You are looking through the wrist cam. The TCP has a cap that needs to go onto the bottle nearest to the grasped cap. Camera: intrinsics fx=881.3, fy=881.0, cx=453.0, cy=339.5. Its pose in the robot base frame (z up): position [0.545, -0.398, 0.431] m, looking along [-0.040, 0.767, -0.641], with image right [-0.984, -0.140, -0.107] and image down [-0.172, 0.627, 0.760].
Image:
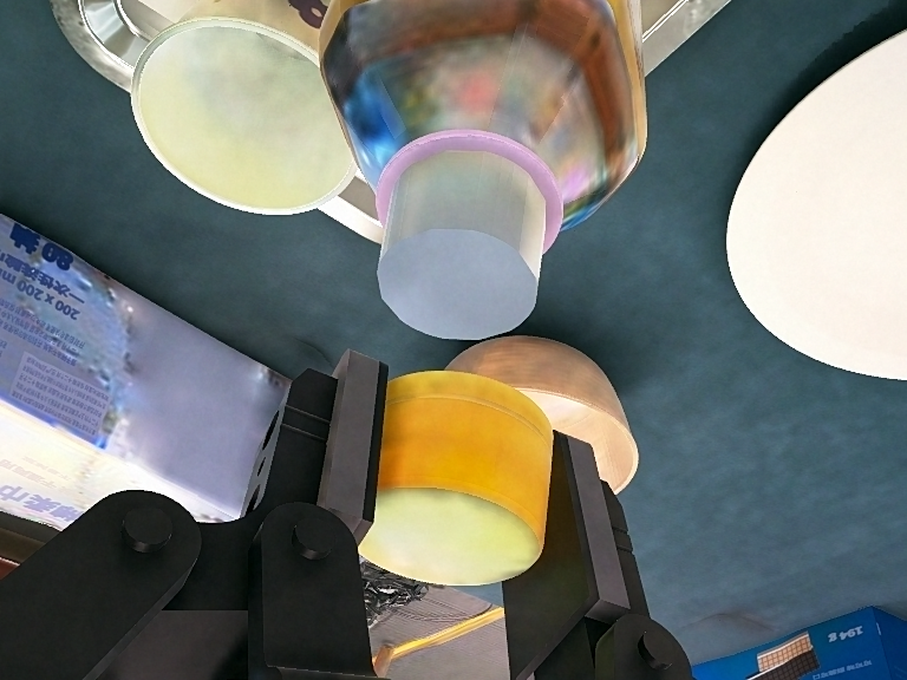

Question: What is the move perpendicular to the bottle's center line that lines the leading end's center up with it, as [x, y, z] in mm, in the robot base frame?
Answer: [4.1, -14.8, 0.0]
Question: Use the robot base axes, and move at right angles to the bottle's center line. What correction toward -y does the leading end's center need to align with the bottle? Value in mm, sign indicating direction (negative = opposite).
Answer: 14.8
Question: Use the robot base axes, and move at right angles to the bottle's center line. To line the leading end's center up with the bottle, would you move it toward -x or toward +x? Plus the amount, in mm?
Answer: +x, 4.1 mm
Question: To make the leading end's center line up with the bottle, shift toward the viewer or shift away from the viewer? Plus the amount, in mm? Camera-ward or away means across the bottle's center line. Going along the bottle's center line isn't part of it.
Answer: toward, 15.0 mm
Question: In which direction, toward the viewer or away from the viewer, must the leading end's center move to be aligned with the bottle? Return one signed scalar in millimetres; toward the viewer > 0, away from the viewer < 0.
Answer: 15.0
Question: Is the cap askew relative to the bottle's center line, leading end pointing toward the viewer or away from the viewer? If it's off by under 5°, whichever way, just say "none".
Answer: none
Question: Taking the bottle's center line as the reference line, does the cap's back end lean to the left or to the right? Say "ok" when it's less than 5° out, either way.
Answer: ok
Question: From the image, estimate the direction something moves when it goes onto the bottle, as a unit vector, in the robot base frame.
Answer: [0.00, 0.00, -1.00]
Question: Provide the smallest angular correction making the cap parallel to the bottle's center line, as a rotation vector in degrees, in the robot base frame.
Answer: [0, -1, 0]
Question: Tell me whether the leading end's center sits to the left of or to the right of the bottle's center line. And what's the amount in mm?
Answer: right, 3.2 mm
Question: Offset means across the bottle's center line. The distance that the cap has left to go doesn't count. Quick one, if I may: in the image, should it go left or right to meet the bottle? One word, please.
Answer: left
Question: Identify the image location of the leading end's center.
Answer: [456, 429]
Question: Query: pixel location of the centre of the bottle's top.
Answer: [456, 288]
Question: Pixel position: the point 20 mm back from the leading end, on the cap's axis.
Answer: [440, 537]
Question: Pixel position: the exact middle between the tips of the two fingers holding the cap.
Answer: [445, 458]
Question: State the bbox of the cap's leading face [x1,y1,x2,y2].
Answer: [362, 369, 553, 480]
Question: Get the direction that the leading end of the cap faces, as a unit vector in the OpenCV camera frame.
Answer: [0.13, -0.76, 0.64]
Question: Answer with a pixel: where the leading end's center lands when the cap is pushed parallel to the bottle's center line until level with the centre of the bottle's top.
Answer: [467, 347]
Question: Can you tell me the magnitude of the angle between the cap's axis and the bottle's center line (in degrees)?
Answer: 1°
